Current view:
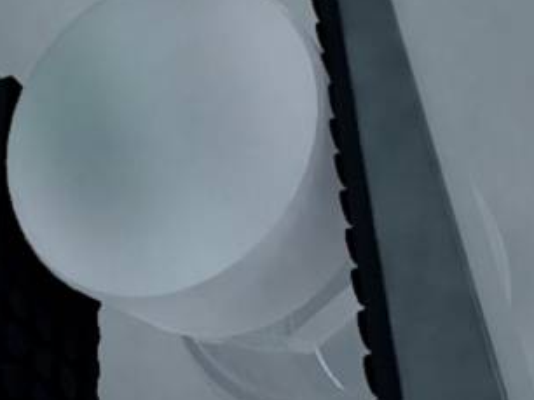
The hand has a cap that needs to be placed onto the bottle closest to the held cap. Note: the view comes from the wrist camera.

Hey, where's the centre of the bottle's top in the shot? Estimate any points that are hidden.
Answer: [254, 227]
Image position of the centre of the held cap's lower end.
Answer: [229, 185]
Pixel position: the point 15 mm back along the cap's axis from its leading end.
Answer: [170, 138]
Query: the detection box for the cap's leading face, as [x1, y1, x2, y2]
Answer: [92, 44, 376, 338]
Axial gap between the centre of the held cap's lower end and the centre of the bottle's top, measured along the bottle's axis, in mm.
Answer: Can't tell exactly from nearly end-on: probably 3 to 17 mm. A look from the side would settle it.
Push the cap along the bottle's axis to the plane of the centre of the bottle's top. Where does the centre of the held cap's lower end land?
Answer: [238, 192]
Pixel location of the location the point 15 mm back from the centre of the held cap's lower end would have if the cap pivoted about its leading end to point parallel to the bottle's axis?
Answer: [199, 160]
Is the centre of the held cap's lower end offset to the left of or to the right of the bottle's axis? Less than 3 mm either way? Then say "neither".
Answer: neither
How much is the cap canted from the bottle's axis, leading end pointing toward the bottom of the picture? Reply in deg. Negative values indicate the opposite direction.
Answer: 8.7
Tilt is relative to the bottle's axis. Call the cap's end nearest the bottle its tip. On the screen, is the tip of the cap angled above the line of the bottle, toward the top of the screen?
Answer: No
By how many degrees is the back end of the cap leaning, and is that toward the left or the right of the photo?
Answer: 11.5°, toward the left.
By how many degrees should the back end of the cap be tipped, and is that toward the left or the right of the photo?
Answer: 11.5°, toward the right.
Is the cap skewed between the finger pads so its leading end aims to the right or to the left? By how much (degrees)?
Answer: Right, 0.1°
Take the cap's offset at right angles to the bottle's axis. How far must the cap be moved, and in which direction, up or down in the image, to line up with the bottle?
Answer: 3.9 mm down
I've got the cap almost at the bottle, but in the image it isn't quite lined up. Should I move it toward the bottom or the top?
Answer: bottom
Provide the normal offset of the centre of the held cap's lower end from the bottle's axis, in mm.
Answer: 4.3 mm
